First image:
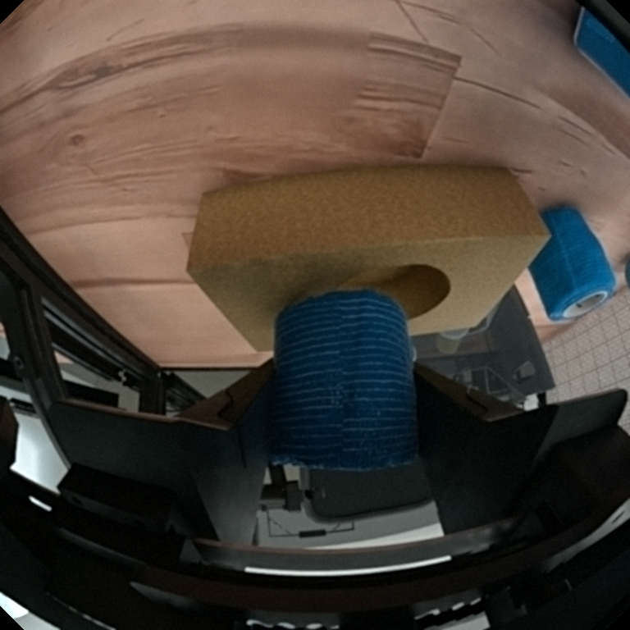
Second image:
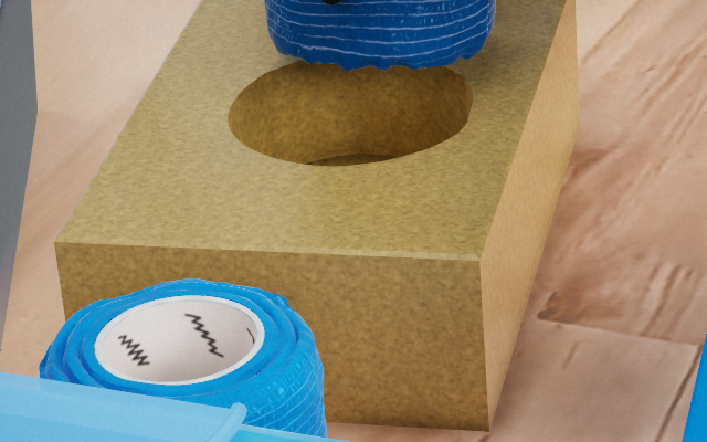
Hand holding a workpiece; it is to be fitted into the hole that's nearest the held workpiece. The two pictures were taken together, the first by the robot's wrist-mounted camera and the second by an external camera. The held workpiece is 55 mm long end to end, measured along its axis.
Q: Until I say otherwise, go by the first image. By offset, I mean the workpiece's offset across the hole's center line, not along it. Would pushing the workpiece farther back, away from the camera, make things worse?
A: No

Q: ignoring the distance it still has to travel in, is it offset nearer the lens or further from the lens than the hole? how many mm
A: nearer the lens, 5 mm

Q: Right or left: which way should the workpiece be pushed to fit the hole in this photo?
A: It should be pushed to the right.

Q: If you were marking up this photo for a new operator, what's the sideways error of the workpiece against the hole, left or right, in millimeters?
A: Left, 20 mm

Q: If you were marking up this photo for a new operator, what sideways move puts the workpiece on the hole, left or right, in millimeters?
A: Right, 20 mm

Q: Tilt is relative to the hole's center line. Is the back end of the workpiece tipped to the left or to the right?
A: left
